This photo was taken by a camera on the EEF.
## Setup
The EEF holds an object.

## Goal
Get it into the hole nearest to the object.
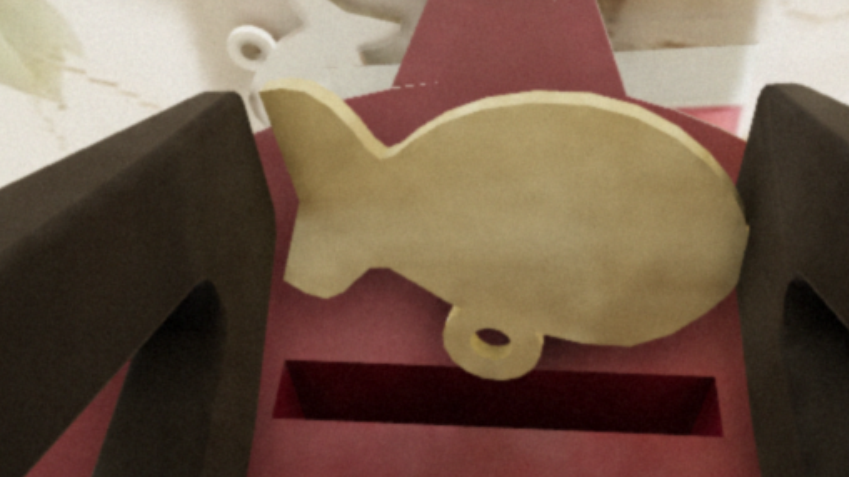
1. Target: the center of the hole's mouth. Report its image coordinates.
(497,397)

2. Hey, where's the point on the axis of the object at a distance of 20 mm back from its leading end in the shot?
(497,202)

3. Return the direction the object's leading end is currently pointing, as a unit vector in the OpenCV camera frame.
[-0.01, 0.78, 0.62]

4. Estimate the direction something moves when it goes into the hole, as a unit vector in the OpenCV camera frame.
[0.00, 0.62, 0.79]

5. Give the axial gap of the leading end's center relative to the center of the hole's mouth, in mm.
5

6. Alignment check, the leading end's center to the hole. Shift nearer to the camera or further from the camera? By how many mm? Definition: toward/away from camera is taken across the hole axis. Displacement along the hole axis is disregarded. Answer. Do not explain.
0 mm

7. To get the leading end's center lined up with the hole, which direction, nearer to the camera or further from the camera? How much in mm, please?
0 mm

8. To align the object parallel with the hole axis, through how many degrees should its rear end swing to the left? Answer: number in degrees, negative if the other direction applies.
0

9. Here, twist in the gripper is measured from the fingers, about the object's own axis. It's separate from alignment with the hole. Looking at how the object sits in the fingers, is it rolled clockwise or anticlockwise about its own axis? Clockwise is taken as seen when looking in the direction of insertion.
clockwise

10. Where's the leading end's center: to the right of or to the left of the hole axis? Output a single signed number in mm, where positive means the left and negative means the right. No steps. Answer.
1

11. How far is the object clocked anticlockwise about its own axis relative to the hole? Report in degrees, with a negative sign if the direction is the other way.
-9

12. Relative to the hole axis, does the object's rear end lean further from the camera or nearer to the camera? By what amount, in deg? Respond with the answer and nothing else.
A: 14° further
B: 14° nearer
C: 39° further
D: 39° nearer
A
